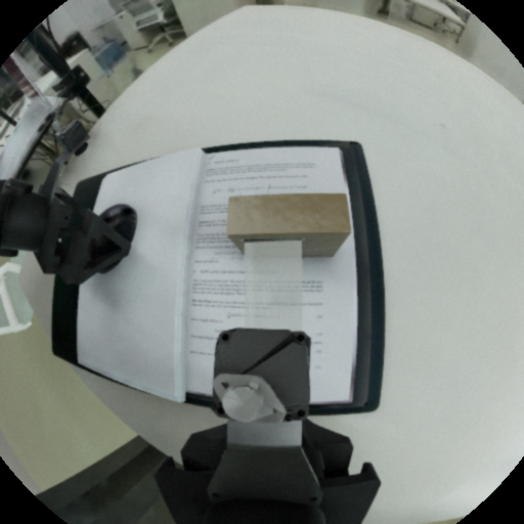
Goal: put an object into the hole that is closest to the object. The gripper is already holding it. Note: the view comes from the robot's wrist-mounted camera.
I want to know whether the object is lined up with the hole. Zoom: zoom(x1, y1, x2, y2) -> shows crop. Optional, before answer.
zoom(170, 200, 330, 360)
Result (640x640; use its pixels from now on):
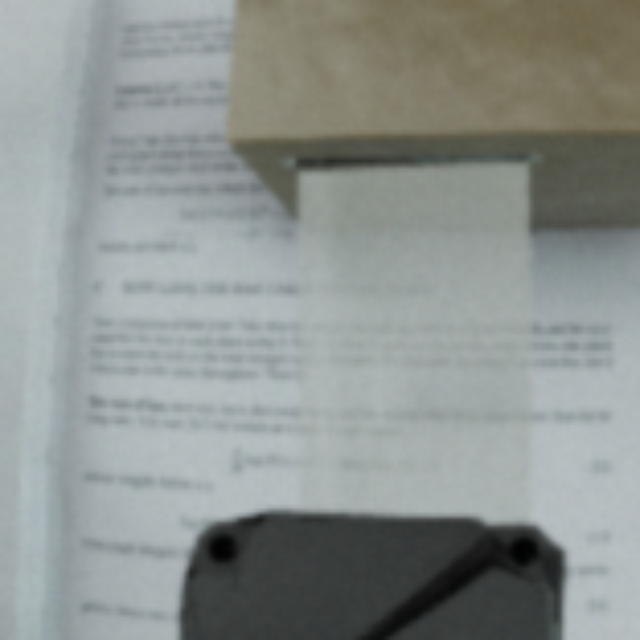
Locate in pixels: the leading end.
[410, 167]
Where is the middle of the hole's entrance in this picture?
[410, 159]
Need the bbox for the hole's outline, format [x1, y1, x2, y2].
[291, 154, 530, 165]
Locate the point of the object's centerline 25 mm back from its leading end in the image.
[412, 302]
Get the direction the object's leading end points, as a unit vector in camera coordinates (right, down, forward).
[-0.01, -1.00, 0.07]
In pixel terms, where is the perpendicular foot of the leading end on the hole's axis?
[410, 167]
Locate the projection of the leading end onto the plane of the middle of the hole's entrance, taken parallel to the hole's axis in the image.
[410, 160]
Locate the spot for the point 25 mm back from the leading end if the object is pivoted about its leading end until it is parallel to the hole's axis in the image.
[410, 300]
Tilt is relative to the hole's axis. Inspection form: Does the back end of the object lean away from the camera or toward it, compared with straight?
The back end leans 8° away from the camera.
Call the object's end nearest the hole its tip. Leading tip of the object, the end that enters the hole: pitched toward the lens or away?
Toward the lens
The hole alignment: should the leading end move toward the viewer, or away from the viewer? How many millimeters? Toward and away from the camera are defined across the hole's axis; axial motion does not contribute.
Can't tell exactly from this view: probably between 6 mm toward and 5 mm away. I'd look again from closer, or from another side.
